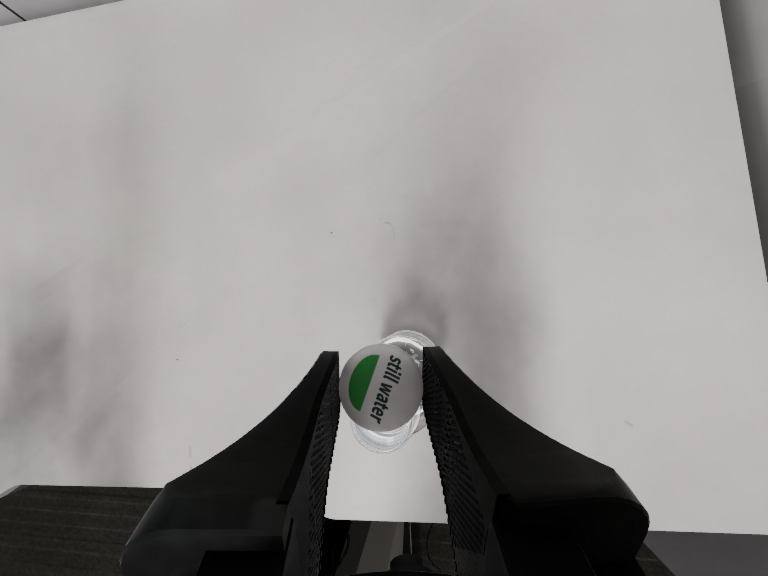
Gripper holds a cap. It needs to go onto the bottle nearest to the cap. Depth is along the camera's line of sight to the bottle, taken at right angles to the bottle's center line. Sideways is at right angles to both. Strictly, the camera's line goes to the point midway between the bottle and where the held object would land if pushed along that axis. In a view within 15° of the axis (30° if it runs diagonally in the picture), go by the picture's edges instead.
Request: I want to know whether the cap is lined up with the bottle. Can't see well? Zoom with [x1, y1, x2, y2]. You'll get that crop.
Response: [250, 250, 520, 520]
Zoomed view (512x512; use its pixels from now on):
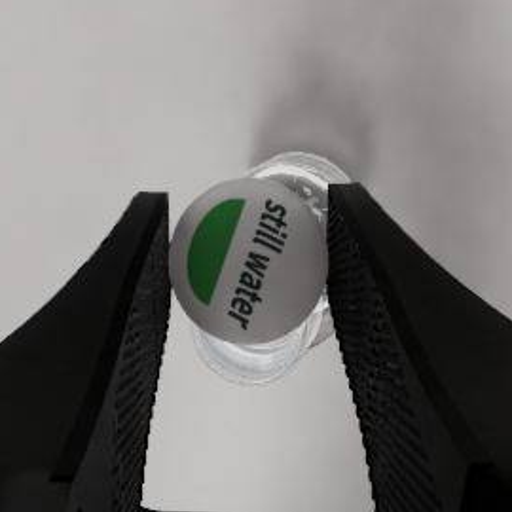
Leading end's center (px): [248, 253]
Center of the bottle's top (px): [247, 326]
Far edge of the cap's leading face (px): [210, 322]
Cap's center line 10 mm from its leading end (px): [248, 258]
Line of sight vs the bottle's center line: 20°
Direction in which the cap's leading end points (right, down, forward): [-0.01, 0.18, 0.98]
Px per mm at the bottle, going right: 4.7
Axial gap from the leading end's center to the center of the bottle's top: 7 mm
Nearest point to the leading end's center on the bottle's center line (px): [242, 336]
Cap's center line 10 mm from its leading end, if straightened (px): [241, 263]
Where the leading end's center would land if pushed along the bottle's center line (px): [253, 246]
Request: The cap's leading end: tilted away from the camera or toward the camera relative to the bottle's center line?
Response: Away
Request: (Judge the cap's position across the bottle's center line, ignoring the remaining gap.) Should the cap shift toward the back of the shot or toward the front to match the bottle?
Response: Toward the back
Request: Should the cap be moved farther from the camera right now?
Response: Yes
